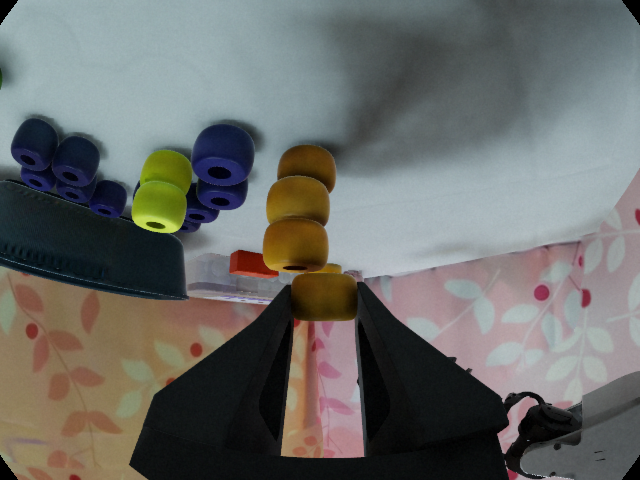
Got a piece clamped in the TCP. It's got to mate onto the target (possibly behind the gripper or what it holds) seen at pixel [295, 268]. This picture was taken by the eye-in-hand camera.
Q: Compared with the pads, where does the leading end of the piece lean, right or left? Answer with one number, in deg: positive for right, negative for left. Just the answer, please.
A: 0
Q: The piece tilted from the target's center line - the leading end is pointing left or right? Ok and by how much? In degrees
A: 0°
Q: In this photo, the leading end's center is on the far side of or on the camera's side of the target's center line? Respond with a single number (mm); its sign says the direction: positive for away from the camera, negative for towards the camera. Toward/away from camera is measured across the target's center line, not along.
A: -1
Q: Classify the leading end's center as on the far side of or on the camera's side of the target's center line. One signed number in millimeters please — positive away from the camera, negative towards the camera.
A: -1
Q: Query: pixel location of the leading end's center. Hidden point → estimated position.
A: [324, 276]
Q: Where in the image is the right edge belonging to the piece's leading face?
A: [355, 276]
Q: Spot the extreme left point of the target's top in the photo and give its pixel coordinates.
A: [266, 268]
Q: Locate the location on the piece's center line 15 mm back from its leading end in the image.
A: [324, 311]
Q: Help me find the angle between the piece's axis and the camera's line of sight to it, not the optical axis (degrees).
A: 83°
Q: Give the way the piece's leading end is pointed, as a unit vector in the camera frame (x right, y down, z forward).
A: [0.01, -0.97, 0.25]
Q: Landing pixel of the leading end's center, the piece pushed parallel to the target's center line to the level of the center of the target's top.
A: [324, 268]
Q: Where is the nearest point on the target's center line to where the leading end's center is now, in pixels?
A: [295, 276]
